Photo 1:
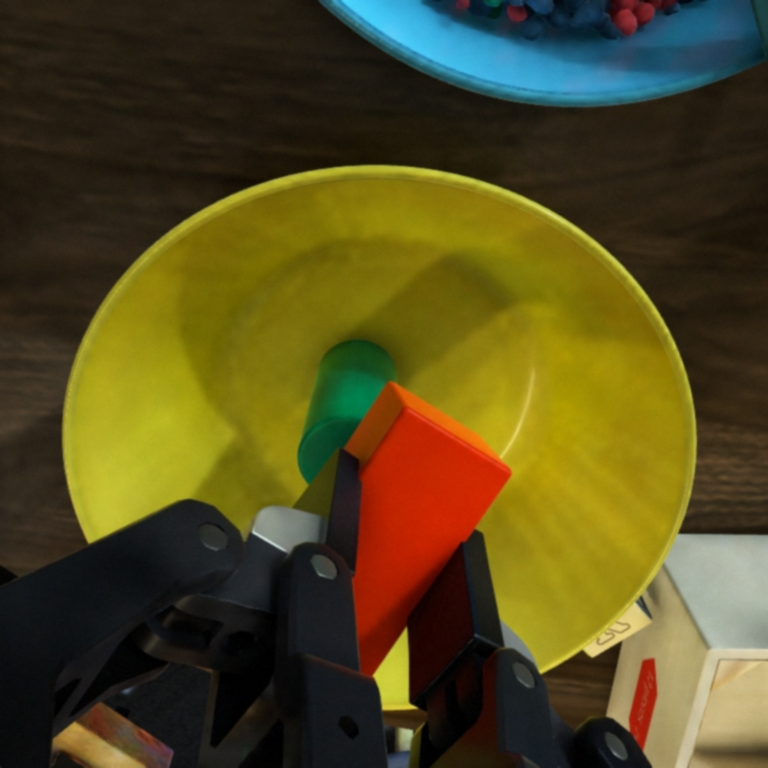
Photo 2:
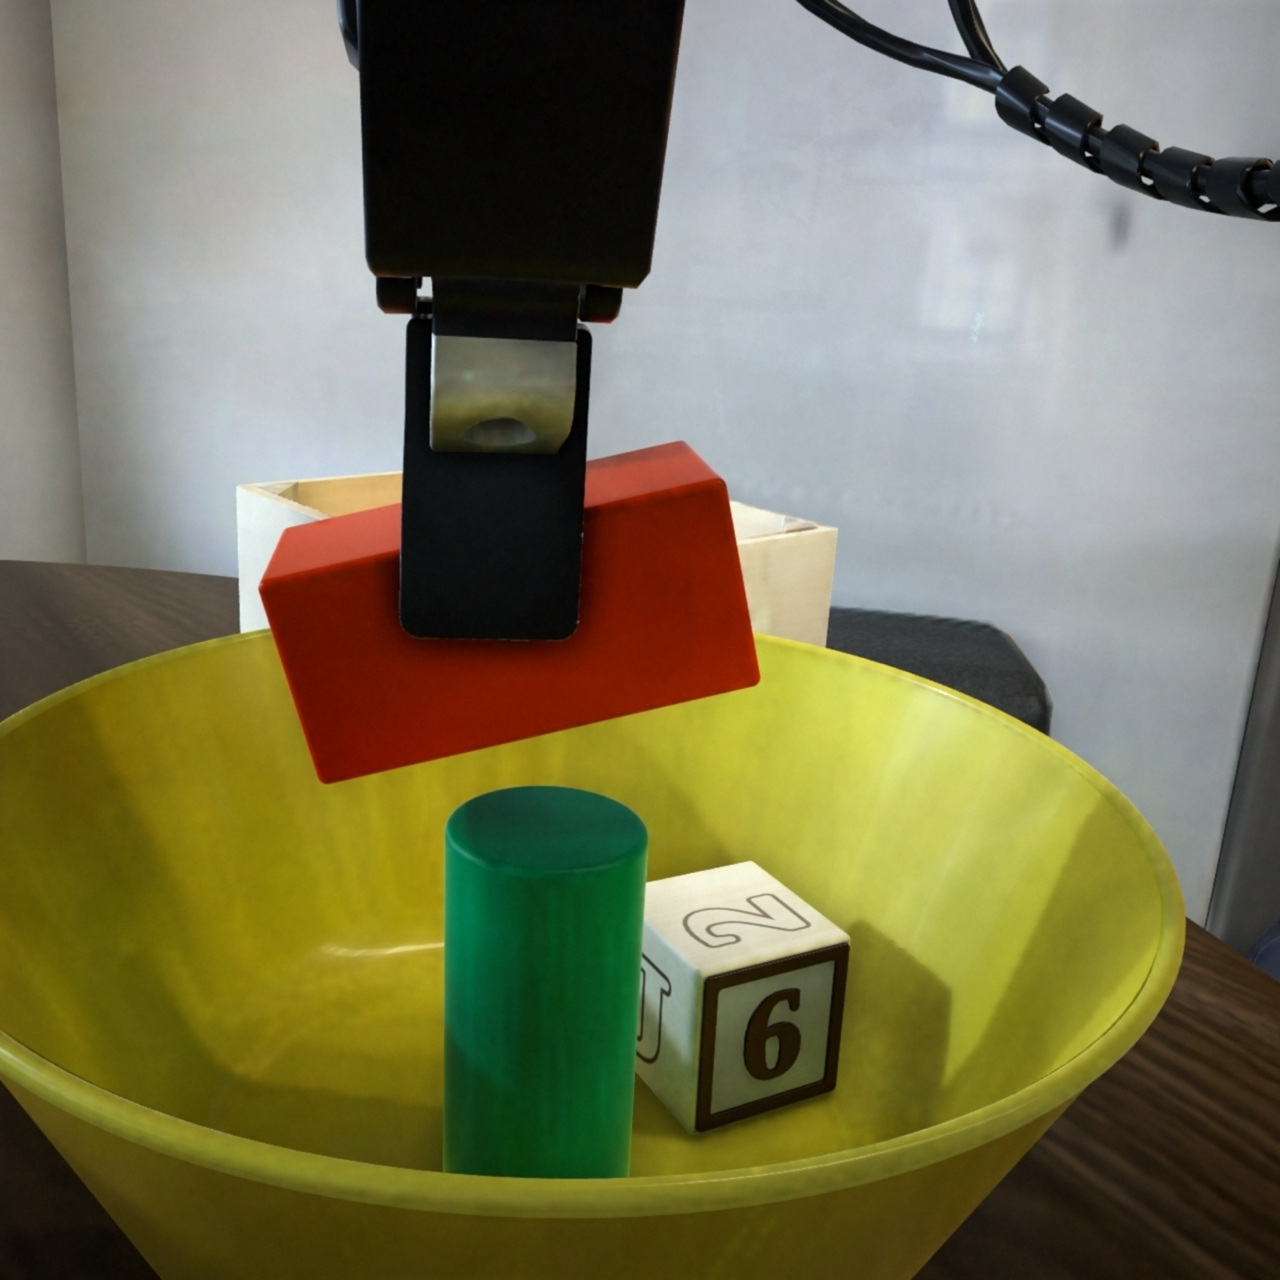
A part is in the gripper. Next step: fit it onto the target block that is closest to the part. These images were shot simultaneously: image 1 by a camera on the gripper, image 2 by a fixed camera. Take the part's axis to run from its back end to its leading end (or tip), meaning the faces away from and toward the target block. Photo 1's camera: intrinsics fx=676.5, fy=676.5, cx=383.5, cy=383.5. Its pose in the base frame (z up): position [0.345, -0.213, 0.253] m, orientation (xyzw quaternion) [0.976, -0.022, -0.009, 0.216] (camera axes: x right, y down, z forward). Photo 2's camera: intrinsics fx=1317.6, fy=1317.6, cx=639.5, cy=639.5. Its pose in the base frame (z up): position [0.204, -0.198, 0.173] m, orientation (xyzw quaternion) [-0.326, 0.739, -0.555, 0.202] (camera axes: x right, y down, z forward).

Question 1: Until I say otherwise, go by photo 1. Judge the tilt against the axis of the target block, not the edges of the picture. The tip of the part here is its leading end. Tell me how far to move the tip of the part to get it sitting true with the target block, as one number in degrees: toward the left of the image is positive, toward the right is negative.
-6.6°
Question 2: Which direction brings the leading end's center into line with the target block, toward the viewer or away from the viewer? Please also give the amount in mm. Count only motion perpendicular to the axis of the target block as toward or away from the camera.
2.2 mm toward
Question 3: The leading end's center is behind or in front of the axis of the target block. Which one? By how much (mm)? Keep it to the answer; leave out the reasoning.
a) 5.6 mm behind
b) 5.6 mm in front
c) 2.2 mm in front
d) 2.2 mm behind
d
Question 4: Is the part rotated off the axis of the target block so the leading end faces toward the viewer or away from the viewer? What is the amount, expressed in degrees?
13.2° away
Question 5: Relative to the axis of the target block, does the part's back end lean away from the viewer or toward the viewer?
toward
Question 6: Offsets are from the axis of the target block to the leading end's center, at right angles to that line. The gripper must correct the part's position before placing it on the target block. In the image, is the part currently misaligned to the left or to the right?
To the right
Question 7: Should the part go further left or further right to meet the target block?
left
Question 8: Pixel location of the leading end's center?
(371, 502)
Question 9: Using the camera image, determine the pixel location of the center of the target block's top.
(347, 461)
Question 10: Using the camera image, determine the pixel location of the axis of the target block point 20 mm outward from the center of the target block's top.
(343, 503)
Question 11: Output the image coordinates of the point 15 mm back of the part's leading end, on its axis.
(378, 526)
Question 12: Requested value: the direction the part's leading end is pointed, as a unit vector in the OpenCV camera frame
[-0.12, -0.21, 0.97]
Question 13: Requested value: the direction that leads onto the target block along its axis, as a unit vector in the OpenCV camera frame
[0.01, -0.42, 0.91]
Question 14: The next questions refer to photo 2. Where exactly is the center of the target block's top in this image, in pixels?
(547, 824)
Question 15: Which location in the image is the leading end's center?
(537, 701)
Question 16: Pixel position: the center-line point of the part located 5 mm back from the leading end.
(530, 669)
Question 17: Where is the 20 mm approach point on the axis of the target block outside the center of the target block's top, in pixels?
(554, 690)
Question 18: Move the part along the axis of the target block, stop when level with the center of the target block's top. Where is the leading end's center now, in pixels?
(533, 802)
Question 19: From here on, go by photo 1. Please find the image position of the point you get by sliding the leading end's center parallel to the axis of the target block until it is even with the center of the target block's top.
(372, 470)
